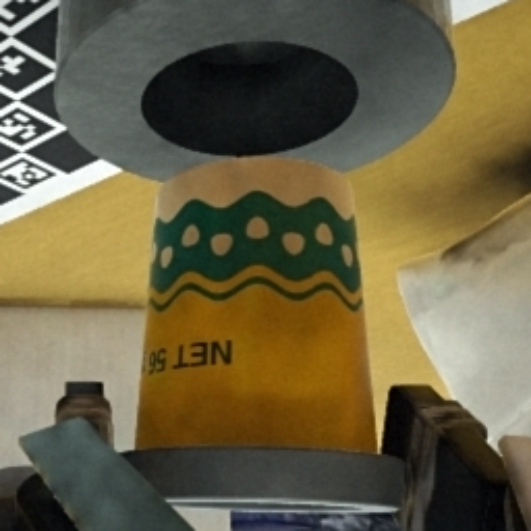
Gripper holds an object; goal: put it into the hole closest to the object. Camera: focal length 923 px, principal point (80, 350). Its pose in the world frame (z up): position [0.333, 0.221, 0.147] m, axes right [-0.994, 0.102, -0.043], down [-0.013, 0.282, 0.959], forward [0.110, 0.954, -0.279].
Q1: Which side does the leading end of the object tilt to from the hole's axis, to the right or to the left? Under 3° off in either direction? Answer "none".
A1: none

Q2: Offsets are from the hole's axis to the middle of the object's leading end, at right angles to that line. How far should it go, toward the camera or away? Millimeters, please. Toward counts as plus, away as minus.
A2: +6.0 mm

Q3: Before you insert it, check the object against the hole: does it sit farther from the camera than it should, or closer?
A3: Farther

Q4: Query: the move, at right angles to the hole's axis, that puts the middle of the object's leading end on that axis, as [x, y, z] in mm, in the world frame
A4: [1.2, -5.9, 0.0]

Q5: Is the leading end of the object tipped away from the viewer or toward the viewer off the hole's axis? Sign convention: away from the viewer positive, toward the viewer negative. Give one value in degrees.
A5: -5

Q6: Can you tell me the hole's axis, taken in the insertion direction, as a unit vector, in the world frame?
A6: [0.00, 0.00, -1.00]

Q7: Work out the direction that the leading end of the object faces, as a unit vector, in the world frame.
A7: [0.00, -0.08, -1.00]

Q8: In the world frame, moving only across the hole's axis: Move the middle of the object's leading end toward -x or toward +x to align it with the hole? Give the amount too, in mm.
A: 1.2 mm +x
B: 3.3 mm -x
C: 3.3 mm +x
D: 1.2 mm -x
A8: A
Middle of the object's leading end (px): (252, 194)
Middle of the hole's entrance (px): (247, 105)
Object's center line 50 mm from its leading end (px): (253, 468)
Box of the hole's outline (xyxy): [140, 41, 358, 156]
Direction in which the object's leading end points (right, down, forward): [0.03, -0.98, 0.20]
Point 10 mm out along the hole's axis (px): (247, 154)
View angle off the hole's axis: 59°
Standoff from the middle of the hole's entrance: 15.0 mm
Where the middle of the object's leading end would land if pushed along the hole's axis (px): (251, 121)
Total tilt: 5°
